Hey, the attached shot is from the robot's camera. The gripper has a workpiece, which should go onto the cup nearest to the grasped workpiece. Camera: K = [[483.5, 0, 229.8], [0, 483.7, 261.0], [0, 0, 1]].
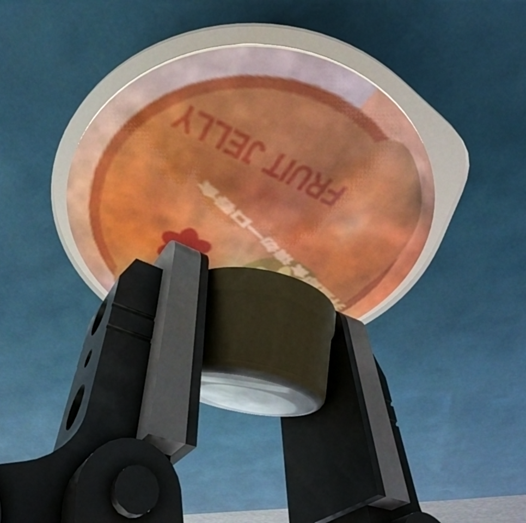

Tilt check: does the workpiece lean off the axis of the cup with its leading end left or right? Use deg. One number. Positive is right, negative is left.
9.1
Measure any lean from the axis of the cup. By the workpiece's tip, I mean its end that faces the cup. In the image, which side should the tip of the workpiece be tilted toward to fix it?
Left
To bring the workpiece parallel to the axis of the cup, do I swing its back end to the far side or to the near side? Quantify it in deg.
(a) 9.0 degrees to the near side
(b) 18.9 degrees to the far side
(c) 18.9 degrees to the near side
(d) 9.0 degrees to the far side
c
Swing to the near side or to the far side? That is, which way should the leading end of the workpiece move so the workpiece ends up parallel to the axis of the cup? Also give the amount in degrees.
Far side, 18.9 degrees
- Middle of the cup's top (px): [254, 230]
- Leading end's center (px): [256, 305]
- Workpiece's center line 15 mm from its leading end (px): [244, 379]
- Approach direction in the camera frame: [0.03, -0.66, 0.75]
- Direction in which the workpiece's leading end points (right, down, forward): [0.17, -0.86, 0.48]
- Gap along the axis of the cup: 24.6 mm
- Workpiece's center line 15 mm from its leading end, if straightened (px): [257, 368]
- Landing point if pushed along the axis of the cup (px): [255, 229]
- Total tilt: 20.9 degrees
